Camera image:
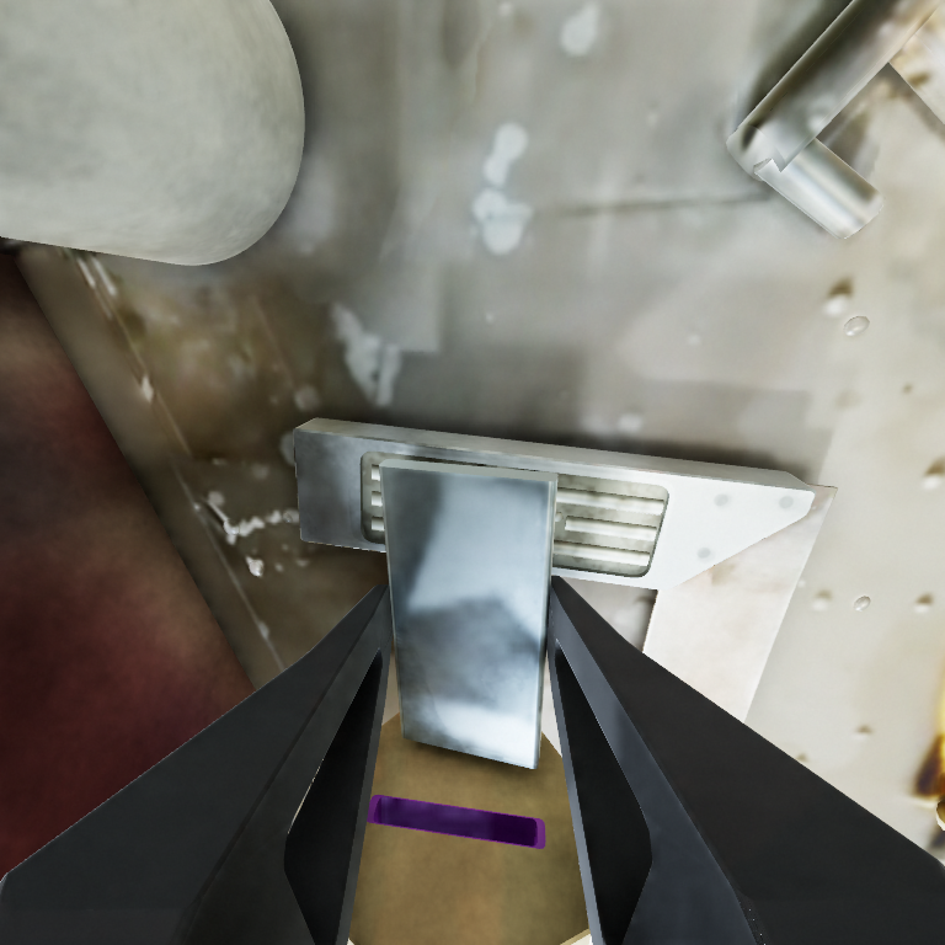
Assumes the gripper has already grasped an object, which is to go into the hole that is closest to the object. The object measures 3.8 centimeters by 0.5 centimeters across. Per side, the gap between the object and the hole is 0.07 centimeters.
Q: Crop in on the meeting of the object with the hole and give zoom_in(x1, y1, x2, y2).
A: zoom_in(130, 405, 670, 945)
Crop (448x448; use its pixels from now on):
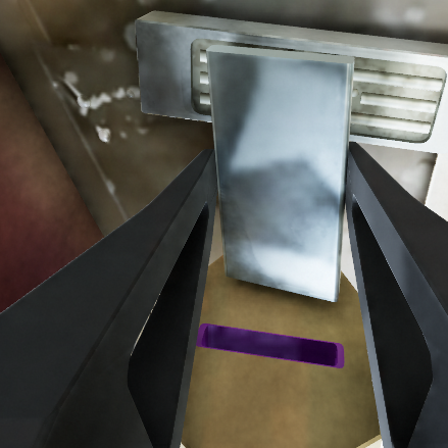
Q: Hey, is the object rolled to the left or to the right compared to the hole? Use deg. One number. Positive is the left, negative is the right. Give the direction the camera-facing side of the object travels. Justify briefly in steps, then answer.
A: Across its leading end, its midline runs from (226, 269) to (338, 295)
Matched to the hole, that would run from (223, 276) to (339, 287)
So it's rolled about 8° to the left
So: 8
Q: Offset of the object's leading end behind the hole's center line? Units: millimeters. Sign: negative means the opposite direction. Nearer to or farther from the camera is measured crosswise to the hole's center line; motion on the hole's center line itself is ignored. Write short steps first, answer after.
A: Leading end at (280, 282), hole at (269, 344)
Gap along the axis ≈ 5.0 mm
Pushed straight in, it lands at (279, 293)
Its miss has a component of 51.5 px away from the viewer
Scale that way ≈ 3.07 px/mm
Offset = 51.5 / 3.07 = 16.8 mm
So: 16.8
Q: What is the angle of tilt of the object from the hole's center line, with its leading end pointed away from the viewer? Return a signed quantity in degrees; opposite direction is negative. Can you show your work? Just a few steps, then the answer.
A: Leading end at (280, 282)
50 mm back along its center line: (279, 153)
If it were straight, that would be at (289, 148)
The difference has a component of 5.0 px toward the viewer
At about 1.94 px/mm, that's 5.0 / 1.94 = 2.6 mm
Its tail end leans asin(2.6 / 50) = 3° that way, so its leading end points away from the viewer
So: 3
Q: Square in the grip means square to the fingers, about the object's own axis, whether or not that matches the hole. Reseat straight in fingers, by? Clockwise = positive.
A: -15°
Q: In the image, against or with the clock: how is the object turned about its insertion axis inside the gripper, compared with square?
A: with the clock
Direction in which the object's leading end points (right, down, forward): [0.01, 0.93, 0.36]
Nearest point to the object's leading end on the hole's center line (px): (270, 332)
